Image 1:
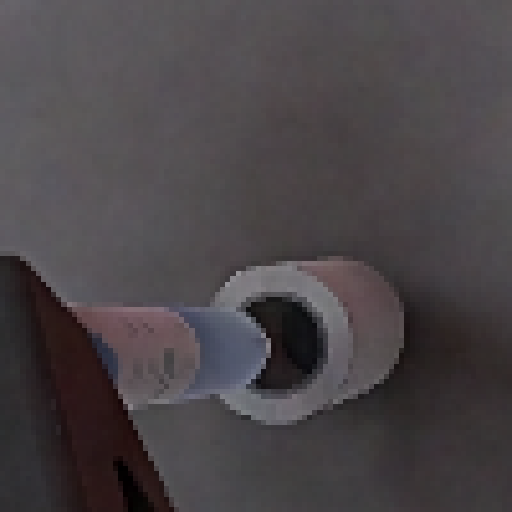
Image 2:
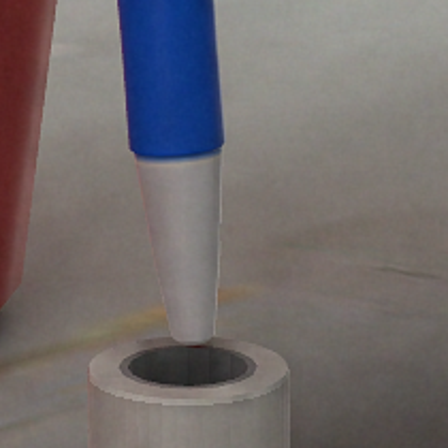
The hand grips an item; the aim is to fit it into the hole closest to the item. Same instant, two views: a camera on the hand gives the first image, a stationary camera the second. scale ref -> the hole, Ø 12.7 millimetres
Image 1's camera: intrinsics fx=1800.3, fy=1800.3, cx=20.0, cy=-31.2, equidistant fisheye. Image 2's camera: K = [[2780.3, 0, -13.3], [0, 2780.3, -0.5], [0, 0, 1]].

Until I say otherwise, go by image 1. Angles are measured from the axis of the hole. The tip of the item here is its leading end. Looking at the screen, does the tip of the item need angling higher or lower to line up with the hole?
Higher
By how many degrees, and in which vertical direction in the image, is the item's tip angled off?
2.8° down
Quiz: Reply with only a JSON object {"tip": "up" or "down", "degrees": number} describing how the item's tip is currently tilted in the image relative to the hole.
{"tip": "down", "degrees": 2.8}
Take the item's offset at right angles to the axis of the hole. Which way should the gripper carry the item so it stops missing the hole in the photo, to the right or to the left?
It should carry it to the right.
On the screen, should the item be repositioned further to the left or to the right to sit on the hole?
It should be repositioned further to the right.
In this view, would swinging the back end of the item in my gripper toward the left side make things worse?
No
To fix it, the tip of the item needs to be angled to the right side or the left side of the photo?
It needs to be angled to the right side.
